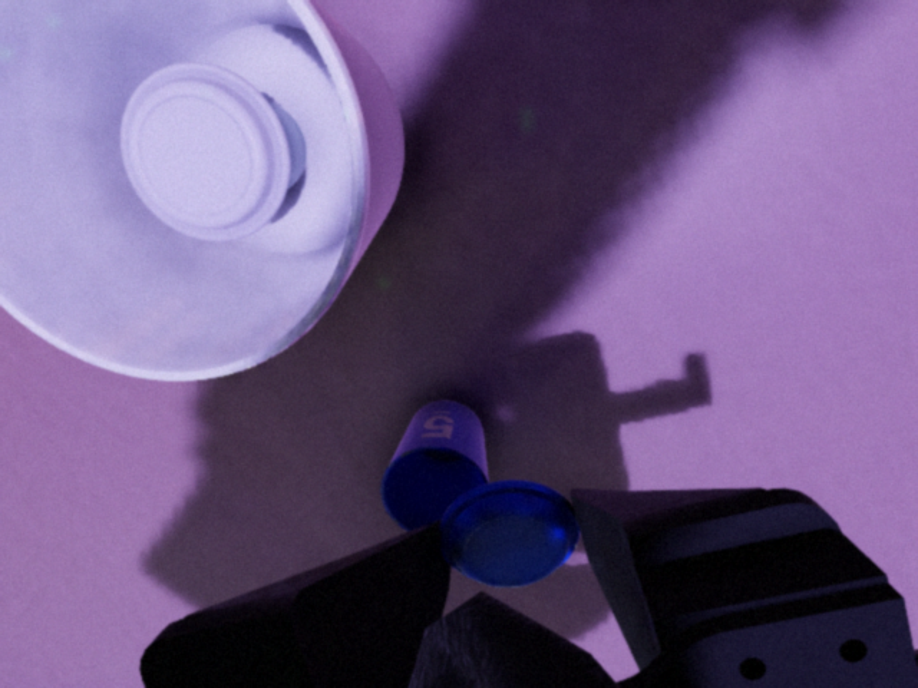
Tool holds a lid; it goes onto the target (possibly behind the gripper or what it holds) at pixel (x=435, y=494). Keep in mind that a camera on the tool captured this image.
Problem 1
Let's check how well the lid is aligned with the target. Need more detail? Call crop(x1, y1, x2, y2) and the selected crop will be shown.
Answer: crop(310, 250, 720, 660)
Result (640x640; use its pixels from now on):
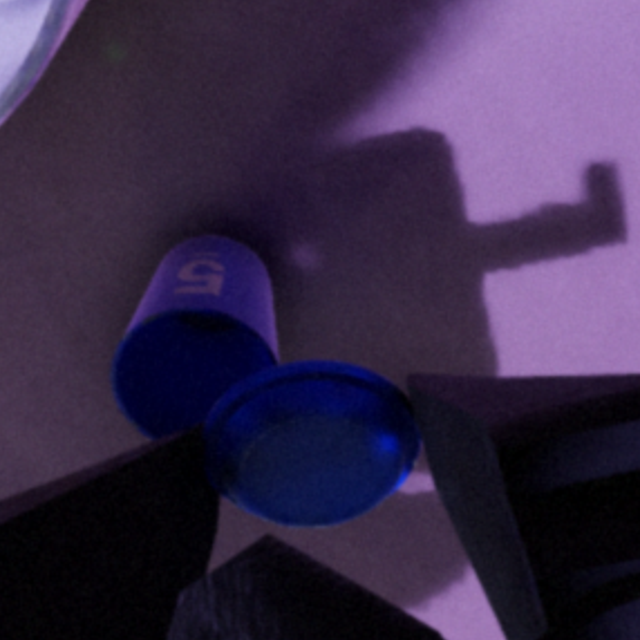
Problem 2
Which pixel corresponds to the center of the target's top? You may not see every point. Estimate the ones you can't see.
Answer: (195, 382)
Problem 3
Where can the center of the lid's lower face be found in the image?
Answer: (309, 439)
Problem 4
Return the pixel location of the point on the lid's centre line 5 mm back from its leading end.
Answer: (312, 461)
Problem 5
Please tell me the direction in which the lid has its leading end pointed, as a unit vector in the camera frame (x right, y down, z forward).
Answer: [-0.03, -0.49, 0.87]
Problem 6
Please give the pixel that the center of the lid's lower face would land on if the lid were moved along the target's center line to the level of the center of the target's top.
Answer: (309, 417)
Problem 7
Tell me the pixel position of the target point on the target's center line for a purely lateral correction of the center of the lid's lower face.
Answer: (191, 403)
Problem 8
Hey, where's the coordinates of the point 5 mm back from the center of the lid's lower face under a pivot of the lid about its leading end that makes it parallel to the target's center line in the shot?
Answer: (310, 458)
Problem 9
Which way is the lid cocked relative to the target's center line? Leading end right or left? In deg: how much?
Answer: Left, 6°
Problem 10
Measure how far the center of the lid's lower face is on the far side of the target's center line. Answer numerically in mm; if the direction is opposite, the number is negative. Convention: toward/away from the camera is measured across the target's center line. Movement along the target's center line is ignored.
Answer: 5.1
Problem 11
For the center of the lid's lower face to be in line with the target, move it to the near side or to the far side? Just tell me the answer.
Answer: Near side
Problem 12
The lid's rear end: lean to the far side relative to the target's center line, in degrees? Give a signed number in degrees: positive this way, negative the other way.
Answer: 8
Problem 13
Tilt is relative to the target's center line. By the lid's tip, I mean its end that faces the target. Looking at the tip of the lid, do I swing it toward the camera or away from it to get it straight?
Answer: Away
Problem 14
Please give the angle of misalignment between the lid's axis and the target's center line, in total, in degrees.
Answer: 10°
